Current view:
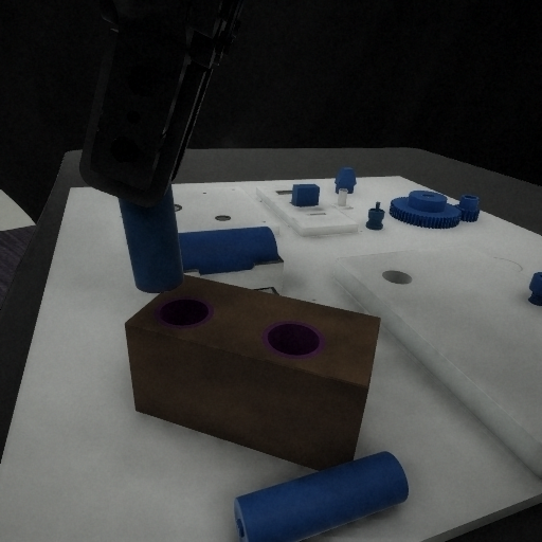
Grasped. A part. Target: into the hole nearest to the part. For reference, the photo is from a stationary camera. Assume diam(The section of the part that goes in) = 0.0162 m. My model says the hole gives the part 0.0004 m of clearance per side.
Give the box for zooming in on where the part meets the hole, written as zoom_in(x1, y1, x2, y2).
zoom_in(90, 180, 280, 370)
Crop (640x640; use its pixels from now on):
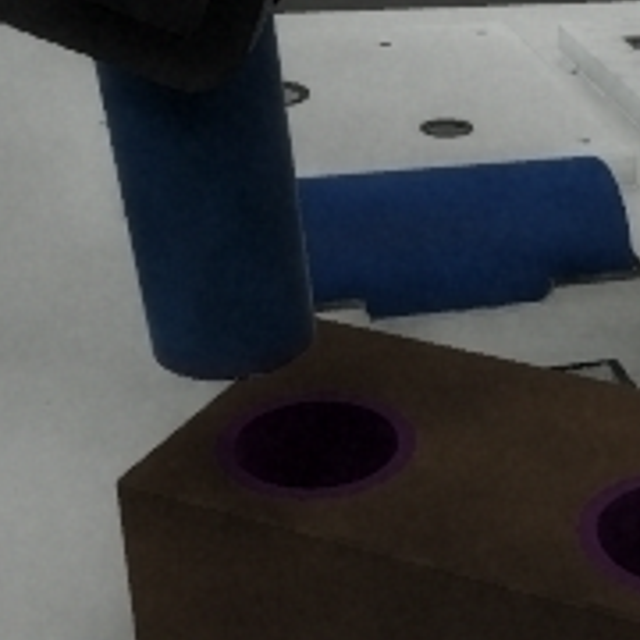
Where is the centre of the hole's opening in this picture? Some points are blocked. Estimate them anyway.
(316, 442)
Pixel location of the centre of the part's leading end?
(236, 342)
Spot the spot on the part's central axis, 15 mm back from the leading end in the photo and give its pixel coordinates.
(214, 204)
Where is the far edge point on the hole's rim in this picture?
(312, 400)
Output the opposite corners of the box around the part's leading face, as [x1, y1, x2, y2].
[153, 305, 316, 383]
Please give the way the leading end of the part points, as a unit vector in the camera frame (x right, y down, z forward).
[0.01, 0.88, 0.47]
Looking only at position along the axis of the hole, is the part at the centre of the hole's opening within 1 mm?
No
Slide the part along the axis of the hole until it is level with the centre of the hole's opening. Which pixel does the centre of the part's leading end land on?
(243, 441)
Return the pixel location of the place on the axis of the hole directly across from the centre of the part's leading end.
(312, 344)
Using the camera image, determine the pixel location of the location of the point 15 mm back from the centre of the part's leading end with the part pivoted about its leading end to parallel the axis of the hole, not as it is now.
(226, 204)
